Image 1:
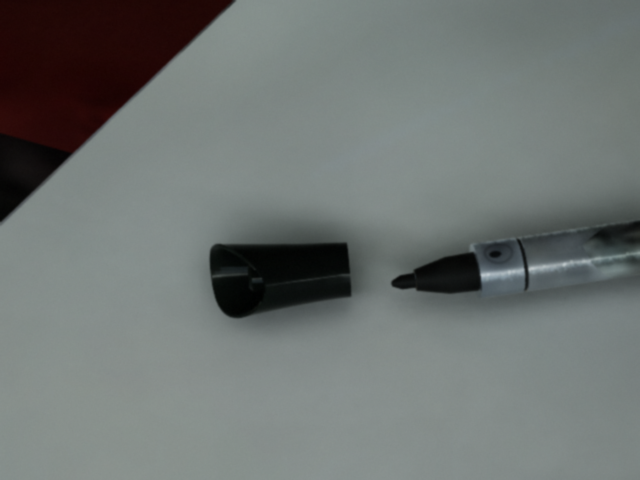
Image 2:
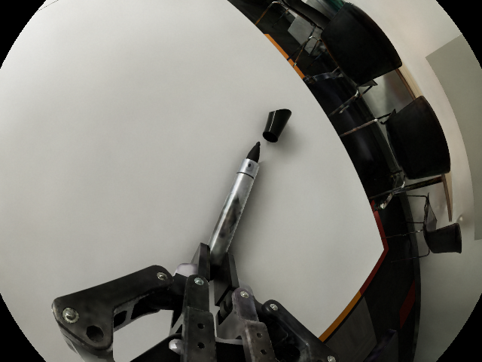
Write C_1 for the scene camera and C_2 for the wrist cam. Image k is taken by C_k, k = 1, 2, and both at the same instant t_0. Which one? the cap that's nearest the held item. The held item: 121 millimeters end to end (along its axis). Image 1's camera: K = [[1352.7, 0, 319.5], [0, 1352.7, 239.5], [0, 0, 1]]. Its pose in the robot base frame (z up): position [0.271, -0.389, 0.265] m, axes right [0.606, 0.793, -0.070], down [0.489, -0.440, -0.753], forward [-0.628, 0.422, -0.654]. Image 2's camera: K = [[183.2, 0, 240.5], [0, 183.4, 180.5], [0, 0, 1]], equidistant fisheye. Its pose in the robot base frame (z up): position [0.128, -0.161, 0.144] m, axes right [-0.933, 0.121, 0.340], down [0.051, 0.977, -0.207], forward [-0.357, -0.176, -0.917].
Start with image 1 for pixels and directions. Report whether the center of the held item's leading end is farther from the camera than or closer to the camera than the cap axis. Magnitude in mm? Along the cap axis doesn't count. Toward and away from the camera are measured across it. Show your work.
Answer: Image 1: leading end at (391, 283), cap at (348, 269)
Image 2: leading end at (259, 141), cap at (270, 136)
Let g be the gap along the axis, d the offset away from image 1's camera, and s the offset downward in image 1
s ≈ 4.8 mm
In image 1 it looks 11.3 mm out along the axis: 1.0 g - 0.03 d = 11.3
In image 2 it looks -7.0 mm across the axis (right is positive): 0.55 d - 0.84 s = -7.0
Solving: g = 11.1 mm, d = -5.4 mm
Answer: 5.4 mm closer
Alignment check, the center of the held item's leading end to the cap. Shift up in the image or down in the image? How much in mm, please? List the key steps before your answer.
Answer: Leading end at (391, 283), cap at (348, 269)
Gap along the axis ≈ 11.2 mm
Pushed straight in, it lands at (350, 286)
Its miss has a component of 17.4 px down in the image
Scale that way ≈ 3.59 px/mm
Offset = 17.4 / 3.59 = 4.8 mm
Answer: 4.8 mm up
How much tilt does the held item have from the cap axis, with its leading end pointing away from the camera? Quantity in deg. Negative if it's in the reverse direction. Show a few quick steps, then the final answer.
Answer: Leading end at (391, 283)
50 mm back along its center line: (567, 257)
If it were straight, that would be at (570, 270)
The difference has a component of 1.8 px farther from the camera
At about 0.68 px/mm, that's 1.8 / 0.68 = 2.6 mm
Its back end leans asin(2.6 / 50) = 3° that way, so its leading end points closer to the camera
Answer: -3
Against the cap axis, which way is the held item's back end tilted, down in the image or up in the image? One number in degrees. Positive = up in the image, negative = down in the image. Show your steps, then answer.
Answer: Leading end at (391, 283)
50 mm back along its center line: (567, 257)
If it were straight, that would be at (570, 270)
The difference has a component of 12.7 px up in the image
At about 3.6 px/mm, that's 12.7 / 3.6 = 3.5 mm
Its back end leans asin(3.5 / 50) = 4° that way, so its leading end points down in the image
Answer: 4
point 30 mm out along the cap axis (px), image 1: (455, 261)
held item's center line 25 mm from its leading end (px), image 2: (249, 165)
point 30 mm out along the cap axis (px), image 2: (257, 162)
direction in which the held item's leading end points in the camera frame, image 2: [0.35, -0.88, 0.33]
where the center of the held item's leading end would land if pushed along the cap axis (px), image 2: (263, 132)
